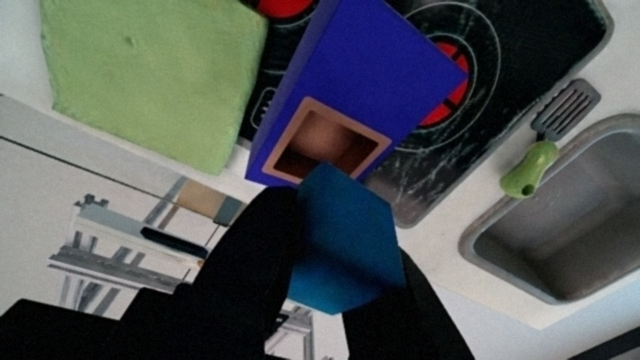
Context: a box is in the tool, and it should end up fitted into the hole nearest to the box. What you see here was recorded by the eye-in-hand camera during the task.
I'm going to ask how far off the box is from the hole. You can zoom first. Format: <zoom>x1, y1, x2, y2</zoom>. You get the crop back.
<zoom>170, 70, 450, 350</zoom>
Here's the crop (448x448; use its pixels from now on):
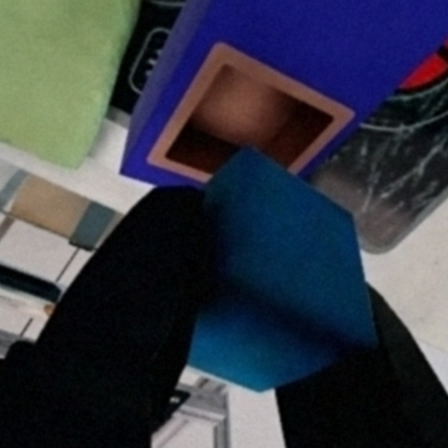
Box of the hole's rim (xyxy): [163, 61, 337, 193]

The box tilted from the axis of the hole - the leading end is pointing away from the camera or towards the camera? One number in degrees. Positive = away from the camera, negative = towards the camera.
6

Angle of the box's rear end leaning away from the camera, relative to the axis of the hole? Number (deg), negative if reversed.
-6

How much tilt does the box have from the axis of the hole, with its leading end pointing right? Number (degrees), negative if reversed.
8

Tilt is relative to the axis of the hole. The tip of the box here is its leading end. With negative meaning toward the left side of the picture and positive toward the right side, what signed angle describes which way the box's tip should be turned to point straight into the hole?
-8°
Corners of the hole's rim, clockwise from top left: (223, 61), (337, 118), (263, 193), (163, 157)
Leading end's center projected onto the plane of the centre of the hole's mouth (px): (249, 139)

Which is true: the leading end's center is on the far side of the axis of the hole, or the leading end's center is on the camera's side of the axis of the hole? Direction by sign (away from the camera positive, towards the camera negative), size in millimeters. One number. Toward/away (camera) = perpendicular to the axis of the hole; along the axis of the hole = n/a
0.3
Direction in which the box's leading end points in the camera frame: [0.08, -0.67, 0.74]
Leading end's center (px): (257, 216)

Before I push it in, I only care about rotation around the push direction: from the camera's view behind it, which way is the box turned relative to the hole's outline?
Clockwise

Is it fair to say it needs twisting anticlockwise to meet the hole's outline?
Yes
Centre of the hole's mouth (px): (247, 138)
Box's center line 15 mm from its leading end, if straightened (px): (264, 277)
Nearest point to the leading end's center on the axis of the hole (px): (255, 215)
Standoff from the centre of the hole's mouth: 25.7 mm
